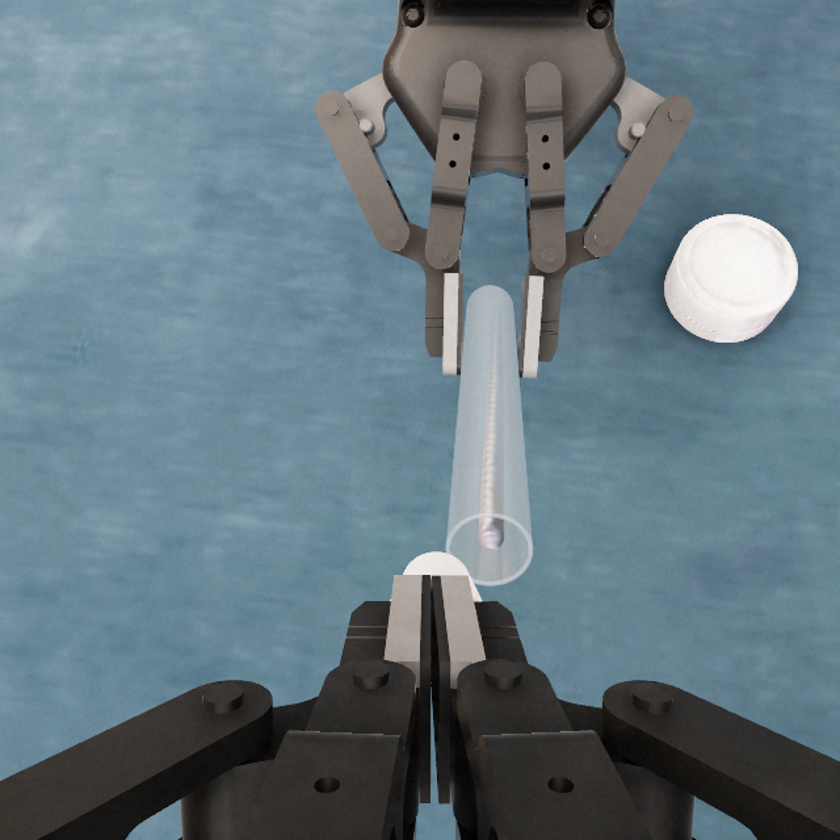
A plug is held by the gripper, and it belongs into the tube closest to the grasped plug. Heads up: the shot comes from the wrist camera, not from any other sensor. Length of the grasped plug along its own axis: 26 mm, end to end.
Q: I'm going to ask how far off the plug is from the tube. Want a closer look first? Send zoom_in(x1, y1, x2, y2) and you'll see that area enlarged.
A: zoom_in(320, 360, 640, 680)
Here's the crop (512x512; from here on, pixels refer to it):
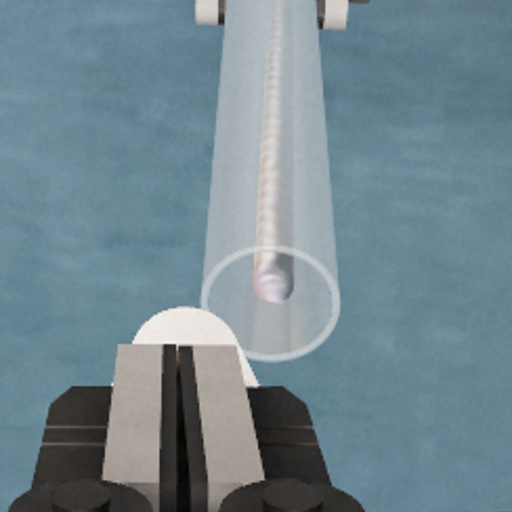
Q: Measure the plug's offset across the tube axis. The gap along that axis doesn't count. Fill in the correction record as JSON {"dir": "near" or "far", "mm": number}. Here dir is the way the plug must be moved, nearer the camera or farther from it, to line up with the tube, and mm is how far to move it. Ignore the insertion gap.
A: {"dir": "far", "mm": 4.3}
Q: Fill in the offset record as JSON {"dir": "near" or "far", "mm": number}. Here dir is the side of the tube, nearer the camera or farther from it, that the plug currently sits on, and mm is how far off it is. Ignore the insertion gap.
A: {"dir": "near", "mm": 4.3}
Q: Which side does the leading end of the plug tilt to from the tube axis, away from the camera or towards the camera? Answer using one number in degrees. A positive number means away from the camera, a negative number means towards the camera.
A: 16
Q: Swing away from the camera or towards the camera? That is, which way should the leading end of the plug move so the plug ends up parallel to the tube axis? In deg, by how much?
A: Towards, 16°
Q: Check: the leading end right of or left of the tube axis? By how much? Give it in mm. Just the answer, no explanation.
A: Left, 11.9 mm
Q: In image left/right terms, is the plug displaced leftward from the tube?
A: Yes
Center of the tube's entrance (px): [270, 306]
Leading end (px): [185, 359]
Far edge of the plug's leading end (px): [184, 412]
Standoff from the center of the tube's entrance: 20.4 mm
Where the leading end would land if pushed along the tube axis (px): [192, 277]
